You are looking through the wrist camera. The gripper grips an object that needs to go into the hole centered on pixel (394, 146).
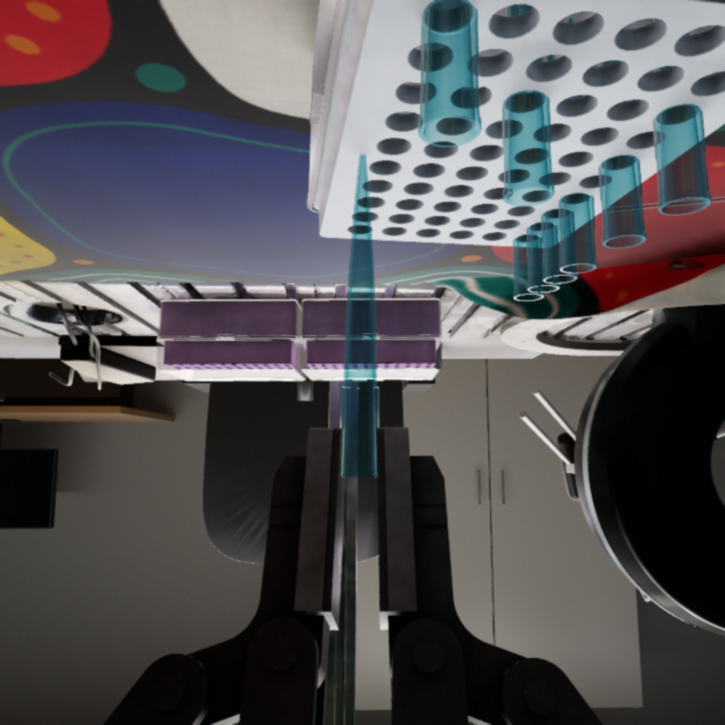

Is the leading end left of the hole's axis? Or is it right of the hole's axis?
left
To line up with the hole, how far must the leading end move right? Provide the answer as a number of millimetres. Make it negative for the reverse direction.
6.9
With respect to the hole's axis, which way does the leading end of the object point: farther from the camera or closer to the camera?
closer
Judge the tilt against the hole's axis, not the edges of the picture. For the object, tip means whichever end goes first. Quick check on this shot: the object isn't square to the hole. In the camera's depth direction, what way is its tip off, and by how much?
Toward the camera, 2°
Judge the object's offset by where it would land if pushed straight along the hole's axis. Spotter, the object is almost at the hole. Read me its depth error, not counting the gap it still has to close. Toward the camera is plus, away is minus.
-3.3 mm
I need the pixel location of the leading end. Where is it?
(362, 155)
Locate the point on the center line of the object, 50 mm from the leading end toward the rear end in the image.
(360, 377)
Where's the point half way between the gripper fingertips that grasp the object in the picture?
(360, 474)
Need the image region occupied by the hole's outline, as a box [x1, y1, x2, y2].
[376, 138, 411, 154]
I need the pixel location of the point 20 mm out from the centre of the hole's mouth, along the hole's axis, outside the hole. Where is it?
(394, 234)
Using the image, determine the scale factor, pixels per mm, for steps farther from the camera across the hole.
2.2
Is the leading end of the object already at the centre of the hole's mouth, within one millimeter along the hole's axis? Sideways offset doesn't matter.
yes
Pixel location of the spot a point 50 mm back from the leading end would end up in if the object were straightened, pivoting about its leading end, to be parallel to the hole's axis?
(362, 376)
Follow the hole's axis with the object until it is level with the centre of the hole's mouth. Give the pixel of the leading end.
(362, 154)
